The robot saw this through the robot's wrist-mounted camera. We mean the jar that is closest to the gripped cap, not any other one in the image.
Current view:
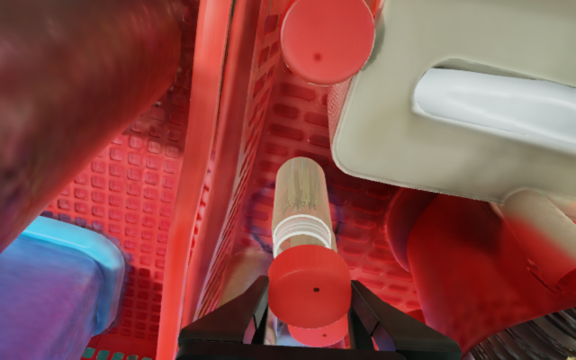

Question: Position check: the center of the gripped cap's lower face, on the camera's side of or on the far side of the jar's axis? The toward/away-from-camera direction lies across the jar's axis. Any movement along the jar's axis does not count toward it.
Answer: Camera's side
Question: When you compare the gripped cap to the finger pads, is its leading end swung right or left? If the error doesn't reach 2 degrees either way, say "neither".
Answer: neither
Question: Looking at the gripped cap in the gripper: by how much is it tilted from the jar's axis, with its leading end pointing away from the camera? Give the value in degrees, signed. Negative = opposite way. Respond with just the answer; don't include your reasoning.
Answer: 0
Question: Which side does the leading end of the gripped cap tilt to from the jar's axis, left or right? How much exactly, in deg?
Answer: Right, 1 degree
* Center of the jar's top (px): (302, 255)
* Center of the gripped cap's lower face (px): (308, 276)
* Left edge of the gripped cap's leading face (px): (267, 277)
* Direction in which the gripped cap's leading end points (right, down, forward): [0.03, -0.48, 0.88]
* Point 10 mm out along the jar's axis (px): (302, 266)
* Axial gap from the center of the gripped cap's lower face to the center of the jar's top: 27.5 mm
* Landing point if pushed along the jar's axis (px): (307, 243)
